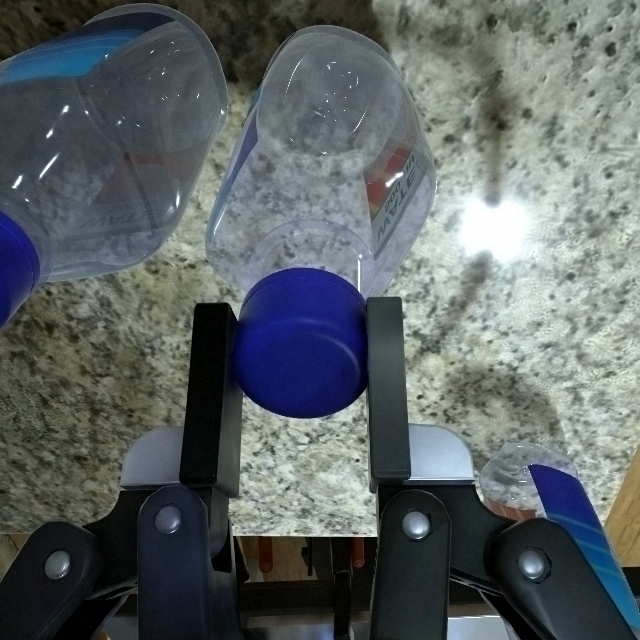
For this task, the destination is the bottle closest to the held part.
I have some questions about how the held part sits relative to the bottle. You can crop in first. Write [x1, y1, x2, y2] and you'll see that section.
[210, 210, 410, 410]
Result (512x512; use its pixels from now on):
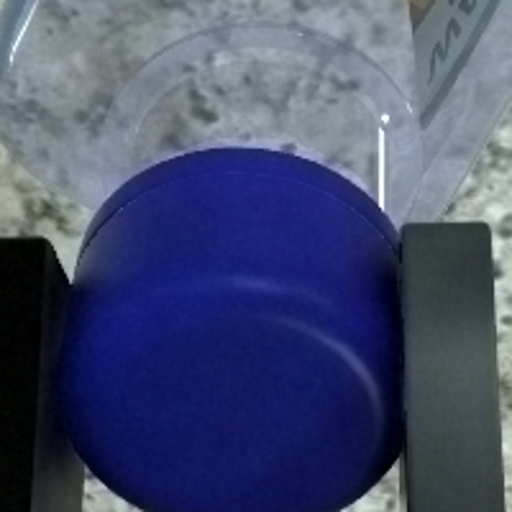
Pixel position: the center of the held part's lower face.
x=244, y=287
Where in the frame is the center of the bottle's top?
x=253, y=256
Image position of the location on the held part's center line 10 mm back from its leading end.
x=238, y=359
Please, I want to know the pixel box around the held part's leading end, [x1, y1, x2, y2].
[76, 144, 410, 410]
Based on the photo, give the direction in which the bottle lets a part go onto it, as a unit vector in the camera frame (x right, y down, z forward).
[0.04, -0.61, 0.79]
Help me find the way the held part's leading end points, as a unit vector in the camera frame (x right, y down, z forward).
[0.03, -0.62, 0.79]
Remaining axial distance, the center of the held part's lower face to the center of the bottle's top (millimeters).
1.8 mm
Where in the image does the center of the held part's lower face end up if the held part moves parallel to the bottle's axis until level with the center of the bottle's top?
x=245, y=275
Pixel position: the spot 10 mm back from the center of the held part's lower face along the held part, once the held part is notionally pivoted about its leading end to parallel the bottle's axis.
x=236, y=358
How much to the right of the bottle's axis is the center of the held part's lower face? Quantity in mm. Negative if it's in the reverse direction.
-0.6
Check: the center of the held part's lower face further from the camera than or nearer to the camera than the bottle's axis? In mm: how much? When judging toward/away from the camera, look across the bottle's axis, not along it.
2.3 mm further
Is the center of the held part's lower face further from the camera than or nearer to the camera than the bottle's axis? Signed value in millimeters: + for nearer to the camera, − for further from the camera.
-2.3
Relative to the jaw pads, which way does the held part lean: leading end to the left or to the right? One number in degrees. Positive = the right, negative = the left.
0.1
